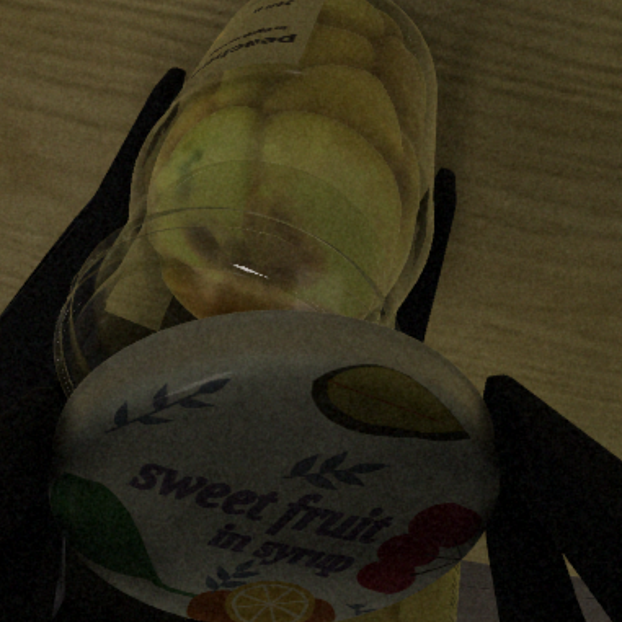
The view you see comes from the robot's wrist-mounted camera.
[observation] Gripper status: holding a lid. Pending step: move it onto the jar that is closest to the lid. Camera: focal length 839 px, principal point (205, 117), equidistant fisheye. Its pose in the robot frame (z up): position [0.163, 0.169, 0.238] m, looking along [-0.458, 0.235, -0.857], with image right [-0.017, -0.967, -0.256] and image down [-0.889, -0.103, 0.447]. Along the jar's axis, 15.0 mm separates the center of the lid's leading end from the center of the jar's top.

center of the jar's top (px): (215, 398)
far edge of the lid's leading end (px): (233, 586)
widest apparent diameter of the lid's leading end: 439 px
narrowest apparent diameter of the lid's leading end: 280 px
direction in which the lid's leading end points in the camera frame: [0.05, -0.44, 0.90]
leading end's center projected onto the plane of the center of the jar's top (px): (294, 397)
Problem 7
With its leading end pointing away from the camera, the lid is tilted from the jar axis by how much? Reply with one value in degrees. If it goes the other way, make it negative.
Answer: 3
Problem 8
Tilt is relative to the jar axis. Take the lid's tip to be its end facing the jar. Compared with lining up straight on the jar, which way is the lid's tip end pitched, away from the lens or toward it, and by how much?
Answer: Away from the lens, 3°
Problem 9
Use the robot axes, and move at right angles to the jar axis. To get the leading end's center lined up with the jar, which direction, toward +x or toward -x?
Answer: -x
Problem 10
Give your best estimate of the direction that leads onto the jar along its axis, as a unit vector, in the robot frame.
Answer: [0.00, 0.00, -1.00]
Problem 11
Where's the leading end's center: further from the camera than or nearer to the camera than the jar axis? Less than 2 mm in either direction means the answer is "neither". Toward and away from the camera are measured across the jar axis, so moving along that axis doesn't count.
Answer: nearer
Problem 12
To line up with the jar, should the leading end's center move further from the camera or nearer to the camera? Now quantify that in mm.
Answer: further, 5.1 mm
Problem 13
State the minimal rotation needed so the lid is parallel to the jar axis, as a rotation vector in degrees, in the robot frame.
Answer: [-12, -1, 0]
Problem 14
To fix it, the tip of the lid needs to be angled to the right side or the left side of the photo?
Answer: It needs to be angled to the right side.
